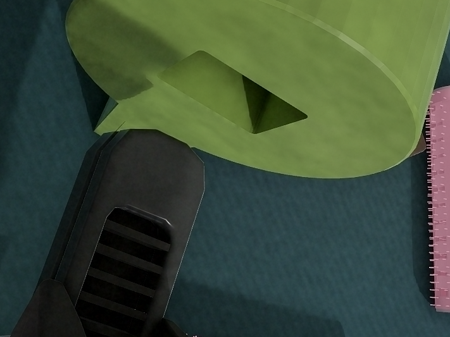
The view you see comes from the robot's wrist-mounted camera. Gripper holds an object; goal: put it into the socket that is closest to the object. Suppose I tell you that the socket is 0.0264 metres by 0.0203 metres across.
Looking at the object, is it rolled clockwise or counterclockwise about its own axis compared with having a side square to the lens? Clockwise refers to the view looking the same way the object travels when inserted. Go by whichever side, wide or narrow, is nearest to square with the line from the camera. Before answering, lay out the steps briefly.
Across its leading end, its midline runs from (125, 124) to (184, 151)
Square to the camera, that would run from (122, 126) to (189, 149)
So it's rolled about 24° clockwise
Answer: Clockwise
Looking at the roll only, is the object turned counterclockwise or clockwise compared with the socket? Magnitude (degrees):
4 degrees clockwise
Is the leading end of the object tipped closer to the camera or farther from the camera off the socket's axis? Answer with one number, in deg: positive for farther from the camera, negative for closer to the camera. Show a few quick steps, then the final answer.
If it were straight, the object would be seen about 70° from end-on
It's seen about 77° from end-on
Its tail end leans 77 - 70 = 7° farther from the camera, so its leading end points closer to the camera
Answer: -7
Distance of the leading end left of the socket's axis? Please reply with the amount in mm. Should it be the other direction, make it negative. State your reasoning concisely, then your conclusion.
Leading end at (155, 138), socket at (229, 95)
Gap along the axis ≈ 13.8 mm
Pushed straight in, it lands at (180, 80)
Its miss has a component of 51.6 px left
Scale that way ≈ 4.89 px/mm
Offset = 51.6 / 4.89 = 10.6 mm
Answer: 10.6
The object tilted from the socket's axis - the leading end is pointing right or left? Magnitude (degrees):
3 degrees left
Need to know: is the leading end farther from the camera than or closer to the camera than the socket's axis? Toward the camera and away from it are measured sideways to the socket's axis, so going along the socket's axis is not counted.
Farther
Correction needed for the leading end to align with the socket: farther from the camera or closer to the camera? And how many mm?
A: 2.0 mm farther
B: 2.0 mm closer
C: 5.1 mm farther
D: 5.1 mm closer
B
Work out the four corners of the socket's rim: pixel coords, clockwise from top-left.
(154, 75), (201, 48), (310, 117), (253, 134)
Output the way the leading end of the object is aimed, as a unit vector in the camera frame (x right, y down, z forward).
[0.33, -0.92, 0.23]
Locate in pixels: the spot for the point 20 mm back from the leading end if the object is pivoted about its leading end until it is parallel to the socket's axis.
(116, 229)
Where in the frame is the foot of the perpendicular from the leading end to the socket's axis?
(206, 155)
